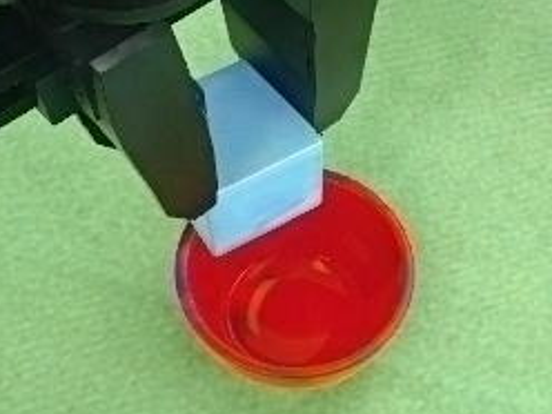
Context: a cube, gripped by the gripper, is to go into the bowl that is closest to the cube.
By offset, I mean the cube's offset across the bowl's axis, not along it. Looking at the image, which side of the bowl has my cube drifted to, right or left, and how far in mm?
Left, 10.7 mm

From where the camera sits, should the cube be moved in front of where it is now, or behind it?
in front

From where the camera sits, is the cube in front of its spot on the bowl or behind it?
behind

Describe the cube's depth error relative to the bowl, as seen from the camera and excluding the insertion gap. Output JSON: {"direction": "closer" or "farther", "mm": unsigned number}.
{"direction": "farther", "mm": 16.2}
